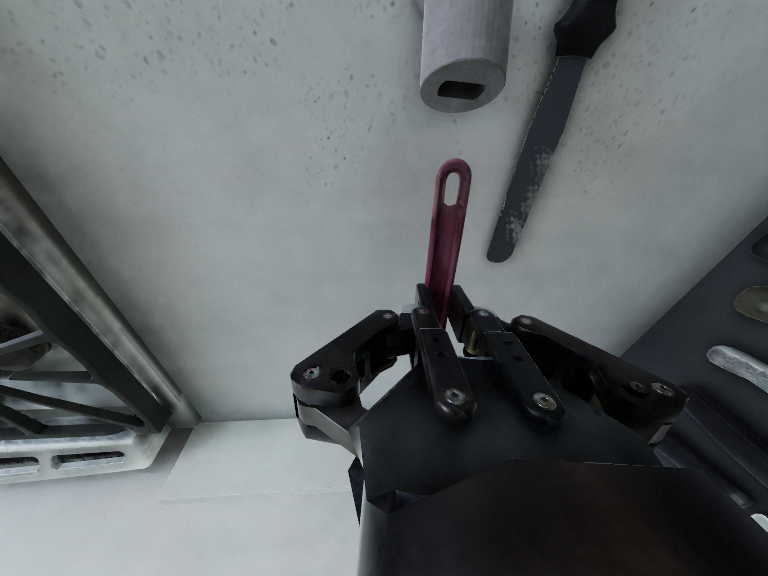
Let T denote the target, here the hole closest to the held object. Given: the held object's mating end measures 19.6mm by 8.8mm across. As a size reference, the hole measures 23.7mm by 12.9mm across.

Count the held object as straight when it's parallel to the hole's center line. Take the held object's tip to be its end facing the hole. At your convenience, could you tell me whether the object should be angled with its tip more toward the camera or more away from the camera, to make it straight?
Away
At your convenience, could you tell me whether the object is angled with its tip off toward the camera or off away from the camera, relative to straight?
Toward
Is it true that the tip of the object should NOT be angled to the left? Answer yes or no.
no
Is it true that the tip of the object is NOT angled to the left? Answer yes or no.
yes
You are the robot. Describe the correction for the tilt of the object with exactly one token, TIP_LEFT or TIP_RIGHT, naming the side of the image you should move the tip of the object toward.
TIP_LEFT
